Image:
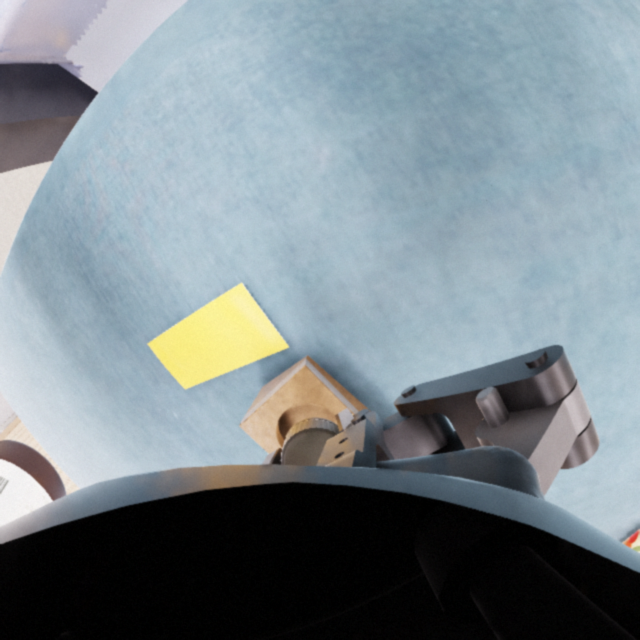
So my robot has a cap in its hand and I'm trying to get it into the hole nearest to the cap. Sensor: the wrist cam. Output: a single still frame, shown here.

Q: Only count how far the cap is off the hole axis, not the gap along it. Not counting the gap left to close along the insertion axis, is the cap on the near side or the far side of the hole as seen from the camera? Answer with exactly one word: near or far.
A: near
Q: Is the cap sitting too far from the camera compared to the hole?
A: No
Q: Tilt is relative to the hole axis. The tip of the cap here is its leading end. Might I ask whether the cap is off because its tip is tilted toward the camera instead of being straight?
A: No
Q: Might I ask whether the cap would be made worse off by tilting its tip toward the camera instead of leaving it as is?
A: No
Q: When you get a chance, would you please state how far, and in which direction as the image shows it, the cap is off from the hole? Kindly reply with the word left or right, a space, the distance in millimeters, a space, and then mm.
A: right 4 mm
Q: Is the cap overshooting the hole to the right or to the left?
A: right
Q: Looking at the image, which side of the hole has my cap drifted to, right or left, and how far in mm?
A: Right, 4 mm
